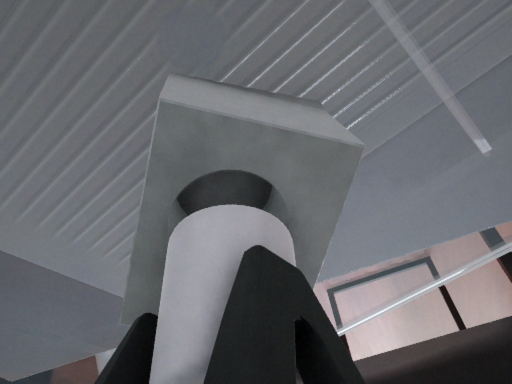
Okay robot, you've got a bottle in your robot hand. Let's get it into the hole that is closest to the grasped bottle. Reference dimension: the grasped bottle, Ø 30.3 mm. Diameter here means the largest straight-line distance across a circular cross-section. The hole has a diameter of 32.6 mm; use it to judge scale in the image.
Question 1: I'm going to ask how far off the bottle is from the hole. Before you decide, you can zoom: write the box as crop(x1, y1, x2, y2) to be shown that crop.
crop(110, 140, 320, 350)
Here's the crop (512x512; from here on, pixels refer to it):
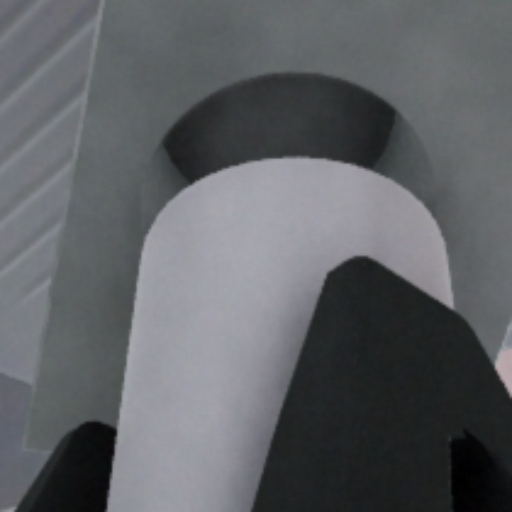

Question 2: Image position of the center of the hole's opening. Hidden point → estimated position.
[291, 211]

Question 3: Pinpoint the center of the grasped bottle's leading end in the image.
[295, 255]

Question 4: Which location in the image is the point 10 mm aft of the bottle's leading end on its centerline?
[295, 336]

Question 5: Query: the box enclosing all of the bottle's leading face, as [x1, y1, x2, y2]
[145, 149, 442, 343]

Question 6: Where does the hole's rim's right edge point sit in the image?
[437, 191]

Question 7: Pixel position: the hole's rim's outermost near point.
[273, 73]

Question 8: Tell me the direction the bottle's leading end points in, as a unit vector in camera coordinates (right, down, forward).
[-0.04, -0.68, 0.73]

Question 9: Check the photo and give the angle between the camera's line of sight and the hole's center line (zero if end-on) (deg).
28

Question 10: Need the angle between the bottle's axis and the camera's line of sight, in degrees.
50

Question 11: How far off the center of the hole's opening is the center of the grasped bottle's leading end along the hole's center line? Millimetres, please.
10 mm

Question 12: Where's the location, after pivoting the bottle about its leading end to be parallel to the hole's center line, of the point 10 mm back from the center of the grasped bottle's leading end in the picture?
[302, 309]

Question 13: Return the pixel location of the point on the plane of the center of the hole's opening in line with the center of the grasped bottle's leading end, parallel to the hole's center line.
[289, 210]

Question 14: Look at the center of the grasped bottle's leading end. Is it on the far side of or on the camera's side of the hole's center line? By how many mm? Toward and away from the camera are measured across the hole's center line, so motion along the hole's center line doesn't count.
0 mm

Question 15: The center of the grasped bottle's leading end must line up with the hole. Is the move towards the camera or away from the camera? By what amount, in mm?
0 mm

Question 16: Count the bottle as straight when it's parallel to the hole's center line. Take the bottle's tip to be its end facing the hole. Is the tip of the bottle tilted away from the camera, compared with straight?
No

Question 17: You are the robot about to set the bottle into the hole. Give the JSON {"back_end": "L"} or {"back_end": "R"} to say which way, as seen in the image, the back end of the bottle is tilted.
{"back_end": "L"}

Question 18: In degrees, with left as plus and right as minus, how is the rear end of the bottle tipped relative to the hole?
+6°

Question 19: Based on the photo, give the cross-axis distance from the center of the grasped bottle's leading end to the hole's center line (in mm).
0
